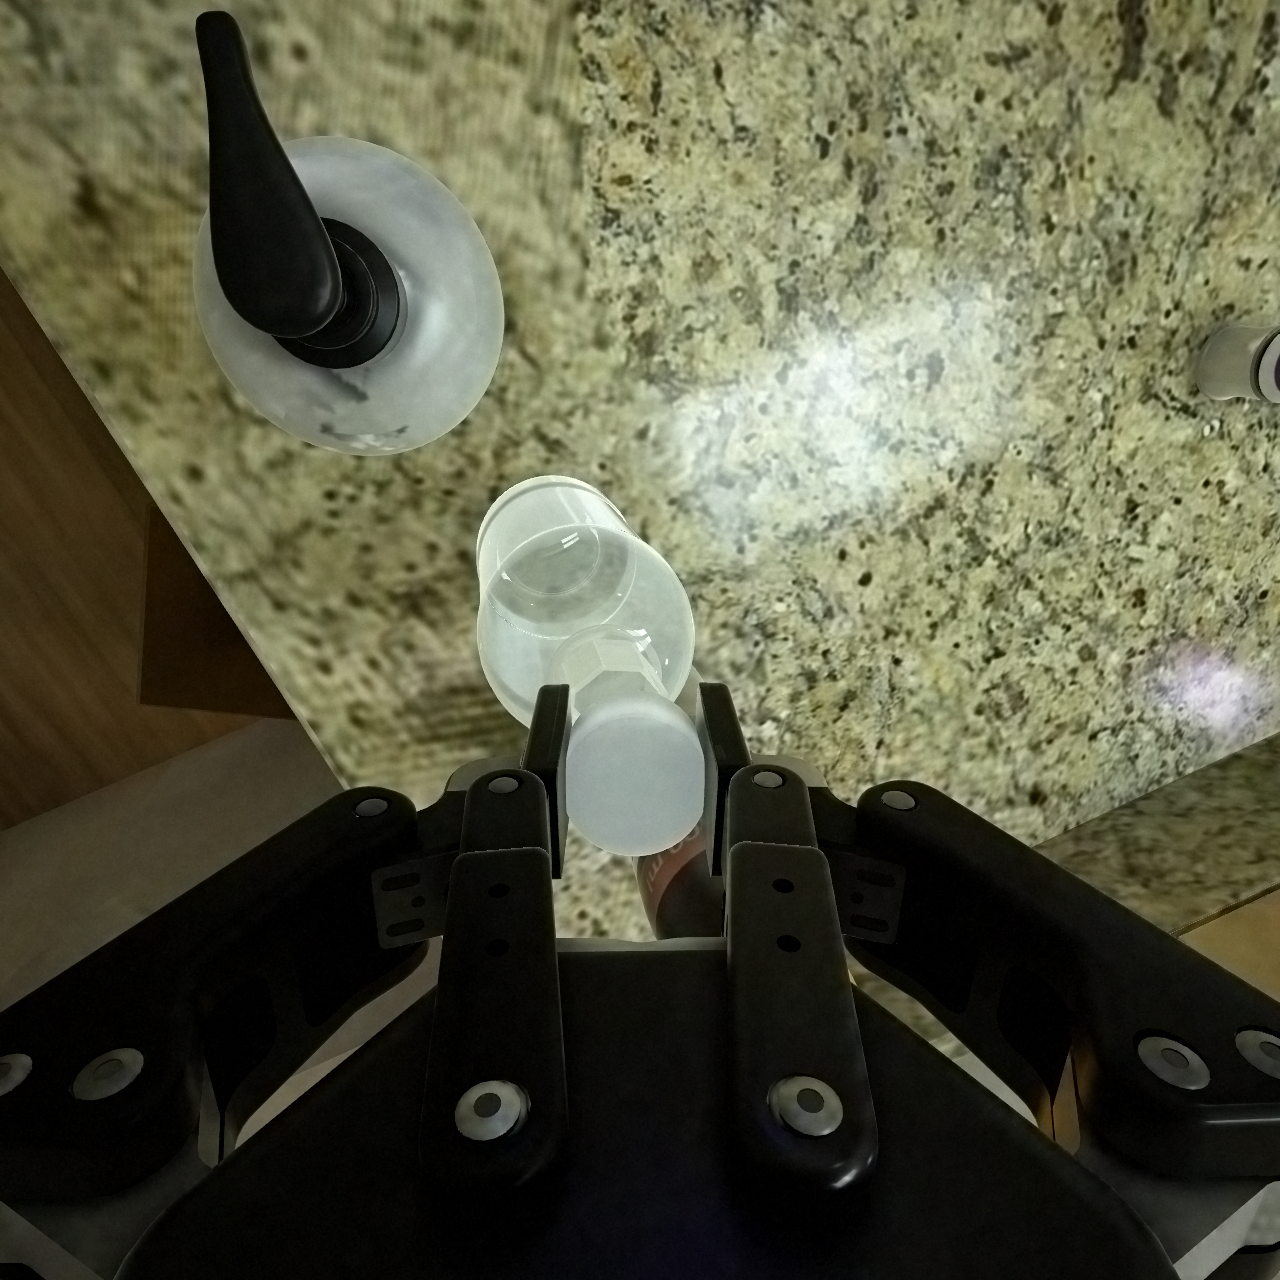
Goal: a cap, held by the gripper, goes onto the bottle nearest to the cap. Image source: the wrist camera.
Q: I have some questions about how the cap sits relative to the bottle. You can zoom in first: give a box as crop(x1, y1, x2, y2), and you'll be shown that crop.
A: crop(490, 600, 780, 890)
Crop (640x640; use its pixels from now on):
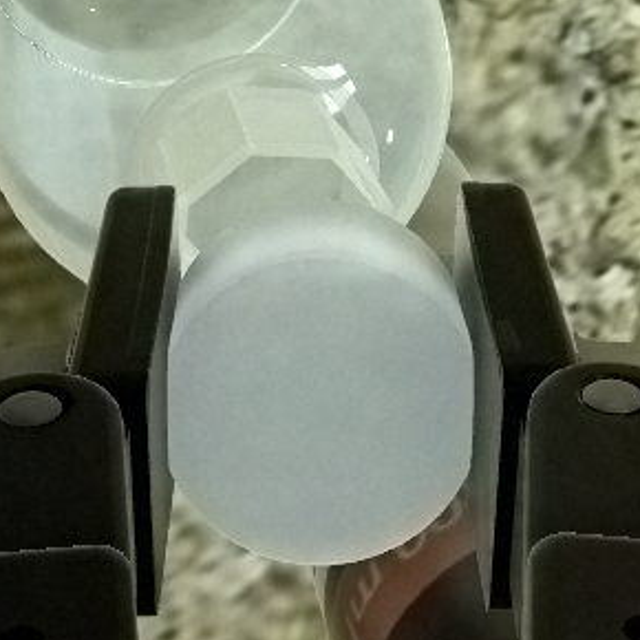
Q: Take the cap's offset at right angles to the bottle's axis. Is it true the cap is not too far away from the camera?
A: No
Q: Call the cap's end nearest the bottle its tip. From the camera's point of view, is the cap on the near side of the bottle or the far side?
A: The far side.
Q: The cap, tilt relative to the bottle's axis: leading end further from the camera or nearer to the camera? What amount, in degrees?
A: further, 13.1 deg
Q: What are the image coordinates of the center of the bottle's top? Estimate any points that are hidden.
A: x=281, y=246
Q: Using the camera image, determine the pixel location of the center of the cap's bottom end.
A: x=316, y=345
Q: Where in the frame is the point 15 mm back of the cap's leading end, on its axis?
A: x=319, y=401
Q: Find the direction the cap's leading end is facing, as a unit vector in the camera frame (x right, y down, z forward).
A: [-0.03, -0.18, 0.98]
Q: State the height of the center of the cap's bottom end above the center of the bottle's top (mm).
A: 9.6 mm
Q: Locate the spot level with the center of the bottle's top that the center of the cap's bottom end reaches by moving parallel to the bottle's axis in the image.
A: x=298, y=299
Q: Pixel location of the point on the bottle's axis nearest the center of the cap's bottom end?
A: x=298, y=290
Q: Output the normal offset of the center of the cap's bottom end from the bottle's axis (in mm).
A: 6.3 mm
